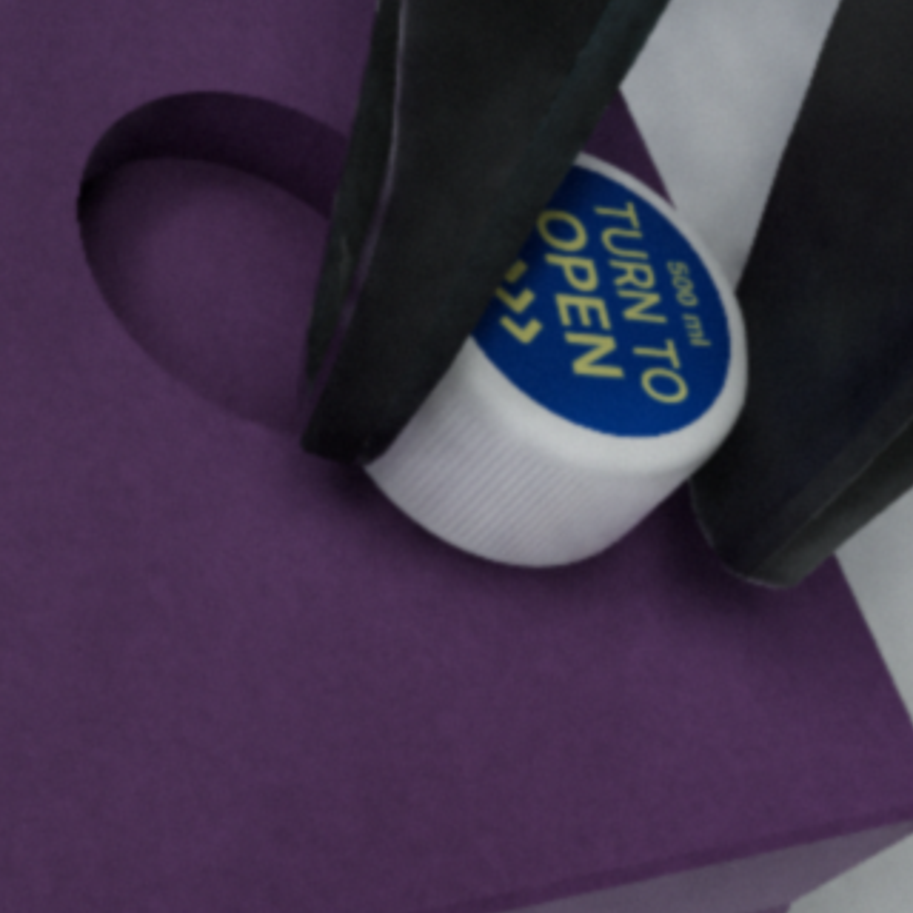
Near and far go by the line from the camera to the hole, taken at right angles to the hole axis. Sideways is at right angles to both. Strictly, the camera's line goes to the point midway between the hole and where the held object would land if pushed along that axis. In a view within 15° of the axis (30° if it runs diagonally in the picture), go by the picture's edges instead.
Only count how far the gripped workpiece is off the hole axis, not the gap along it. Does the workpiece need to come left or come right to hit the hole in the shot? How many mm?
Left, 21.1 mm
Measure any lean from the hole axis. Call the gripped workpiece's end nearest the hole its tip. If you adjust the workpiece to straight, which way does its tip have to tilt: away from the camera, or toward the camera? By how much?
Toward the camera, 5 degrees
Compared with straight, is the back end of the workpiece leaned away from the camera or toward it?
Toward the camera
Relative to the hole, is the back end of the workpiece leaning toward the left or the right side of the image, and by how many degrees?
Toward the left side, 2 degrees
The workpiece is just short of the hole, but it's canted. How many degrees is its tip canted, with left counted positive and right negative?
-2°
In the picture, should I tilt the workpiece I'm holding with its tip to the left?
Yes
